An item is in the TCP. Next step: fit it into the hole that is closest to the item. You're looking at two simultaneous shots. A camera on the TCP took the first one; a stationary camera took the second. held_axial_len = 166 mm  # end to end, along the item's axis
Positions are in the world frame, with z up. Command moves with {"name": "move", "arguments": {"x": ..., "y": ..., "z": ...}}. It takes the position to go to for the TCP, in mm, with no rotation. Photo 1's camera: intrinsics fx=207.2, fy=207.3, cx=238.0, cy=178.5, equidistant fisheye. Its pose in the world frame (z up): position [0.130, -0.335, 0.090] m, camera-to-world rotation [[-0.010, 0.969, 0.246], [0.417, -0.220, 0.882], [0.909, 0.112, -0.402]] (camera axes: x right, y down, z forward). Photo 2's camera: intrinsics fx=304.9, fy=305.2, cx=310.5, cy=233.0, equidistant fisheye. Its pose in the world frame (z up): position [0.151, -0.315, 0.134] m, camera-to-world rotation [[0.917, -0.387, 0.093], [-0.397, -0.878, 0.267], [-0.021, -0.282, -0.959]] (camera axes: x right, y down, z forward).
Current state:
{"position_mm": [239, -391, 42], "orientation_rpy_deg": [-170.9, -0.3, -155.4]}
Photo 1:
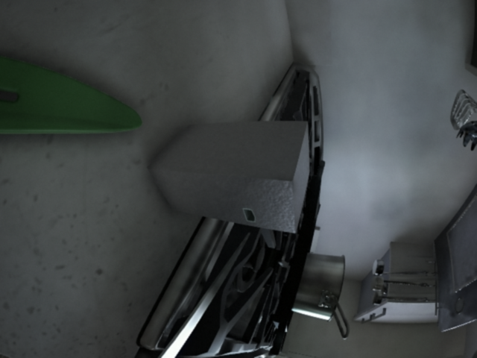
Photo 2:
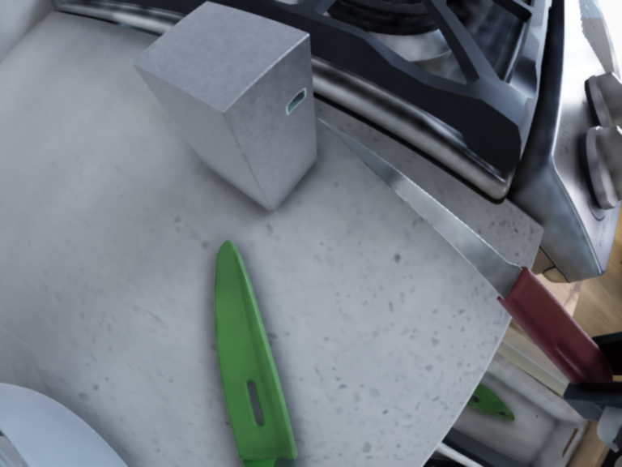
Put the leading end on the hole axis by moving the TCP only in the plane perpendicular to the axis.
{"name": "move", "arguments": {"x": 244, "y": -388, "z": 37}}
